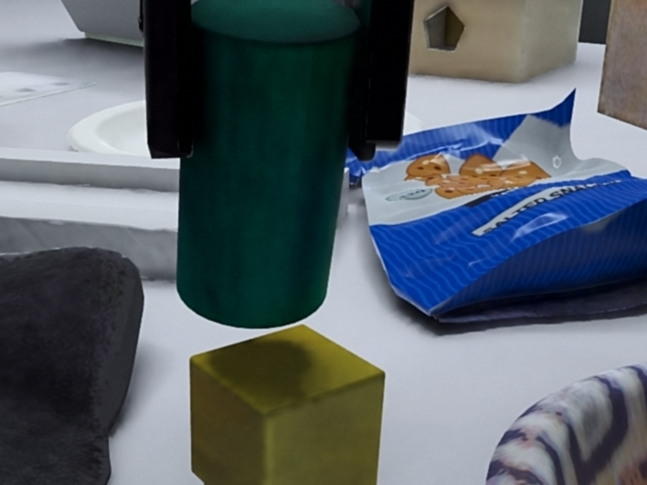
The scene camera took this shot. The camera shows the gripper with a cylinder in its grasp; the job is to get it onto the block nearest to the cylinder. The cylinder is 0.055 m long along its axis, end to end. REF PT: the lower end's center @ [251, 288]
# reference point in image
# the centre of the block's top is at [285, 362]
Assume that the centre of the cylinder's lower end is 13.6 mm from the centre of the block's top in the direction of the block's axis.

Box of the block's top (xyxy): [187, 321, 389, 412]
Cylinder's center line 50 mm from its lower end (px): [267, 43]
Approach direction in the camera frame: [0.01, 0.90, 0.43]
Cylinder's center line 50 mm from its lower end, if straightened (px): [247, 31]
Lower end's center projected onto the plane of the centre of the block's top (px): [252, 349]

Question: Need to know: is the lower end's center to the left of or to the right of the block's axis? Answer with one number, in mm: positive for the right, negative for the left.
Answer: -6.8

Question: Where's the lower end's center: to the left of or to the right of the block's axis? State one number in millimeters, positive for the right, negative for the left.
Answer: -6.8

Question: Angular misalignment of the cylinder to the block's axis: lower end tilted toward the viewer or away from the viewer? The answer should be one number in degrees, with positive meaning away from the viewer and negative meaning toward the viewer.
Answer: 10

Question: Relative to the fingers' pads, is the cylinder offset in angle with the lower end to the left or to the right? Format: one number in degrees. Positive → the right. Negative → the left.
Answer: -1

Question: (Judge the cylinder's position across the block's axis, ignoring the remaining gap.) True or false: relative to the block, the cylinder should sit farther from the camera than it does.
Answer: False

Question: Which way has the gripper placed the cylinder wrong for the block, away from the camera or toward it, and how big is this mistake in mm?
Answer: Away from the camera, 6.6 mm.
